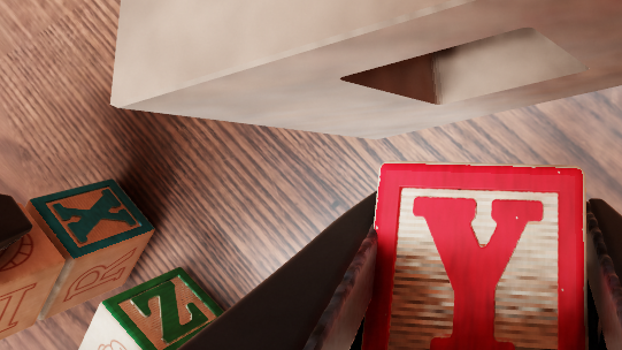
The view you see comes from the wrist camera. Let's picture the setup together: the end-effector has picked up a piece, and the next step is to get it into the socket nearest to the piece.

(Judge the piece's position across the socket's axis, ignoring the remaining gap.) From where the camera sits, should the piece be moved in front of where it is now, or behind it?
in front

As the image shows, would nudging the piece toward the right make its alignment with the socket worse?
Yes

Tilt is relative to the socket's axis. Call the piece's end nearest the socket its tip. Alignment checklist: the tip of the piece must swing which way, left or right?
left

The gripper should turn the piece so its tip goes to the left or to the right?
So the tip goes to the left.

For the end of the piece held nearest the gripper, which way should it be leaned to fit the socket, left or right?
right
